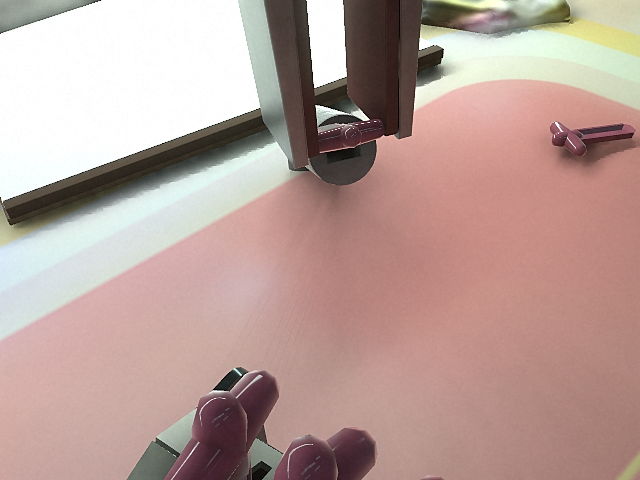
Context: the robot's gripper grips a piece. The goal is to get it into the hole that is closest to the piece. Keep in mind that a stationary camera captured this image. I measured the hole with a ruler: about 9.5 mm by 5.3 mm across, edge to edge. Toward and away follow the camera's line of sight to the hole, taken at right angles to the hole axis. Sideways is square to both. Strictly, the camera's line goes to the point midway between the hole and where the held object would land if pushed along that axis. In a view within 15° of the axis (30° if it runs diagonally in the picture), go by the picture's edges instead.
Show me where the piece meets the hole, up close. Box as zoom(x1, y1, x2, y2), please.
zoom(250, 70, 370, 190)
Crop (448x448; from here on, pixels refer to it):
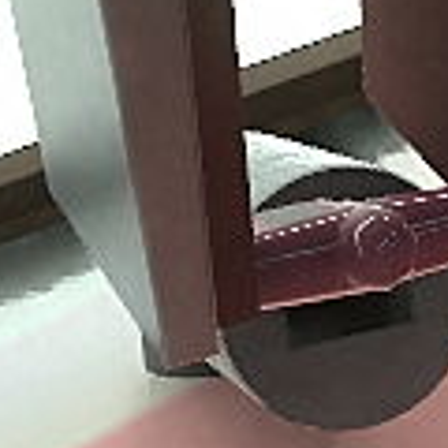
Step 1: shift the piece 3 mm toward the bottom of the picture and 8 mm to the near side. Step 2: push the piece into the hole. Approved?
No. That move goes the wrong way. Shift the piece 3 mm toward the bottom of the picture and 8 mm to the far side. Then push it straight in.
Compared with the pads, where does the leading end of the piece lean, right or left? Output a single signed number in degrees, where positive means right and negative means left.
5
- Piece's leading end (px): [275, 222]
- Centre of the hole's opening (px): [347, 300]
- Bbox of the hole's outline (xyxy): [280, 252, 412, 348]
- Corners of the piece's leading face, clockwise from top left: [236, 218], [309, 200], [315, 227], [242, 245]
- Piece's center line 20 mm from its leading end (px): [344, 240]
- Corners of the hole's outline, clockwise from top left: [280, 278], [401, 252], [412, 321], [292, 348]
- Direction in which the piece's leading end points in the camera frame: [-0.22, -0.22, 0.95]
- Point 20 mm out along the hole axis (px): [421, 338]
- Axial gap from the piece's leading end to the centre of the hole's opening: 3 mm
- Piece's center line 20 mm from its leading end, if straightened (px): [344, 252]
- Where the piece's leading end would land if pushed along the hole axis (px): [266, 218]
